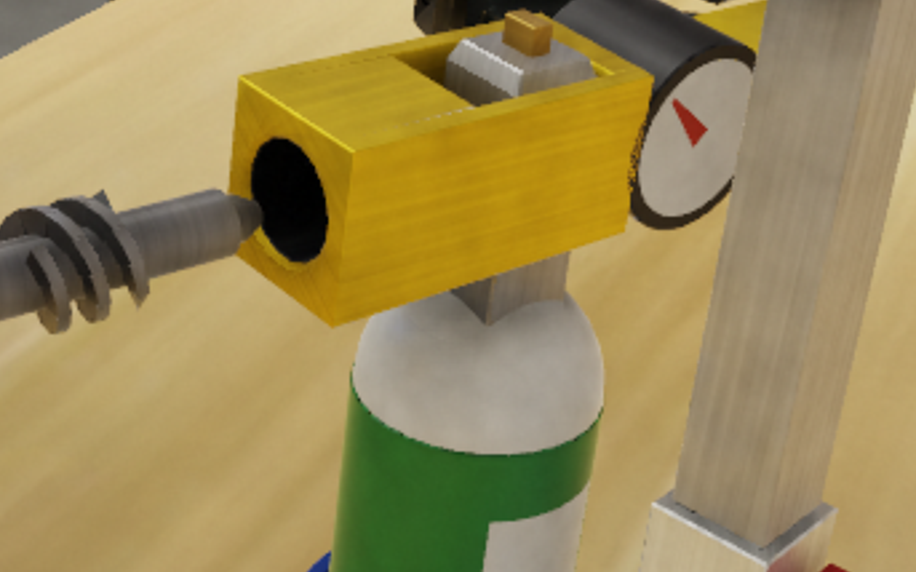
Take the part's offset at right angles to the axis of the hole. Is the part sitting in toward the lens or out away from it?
out
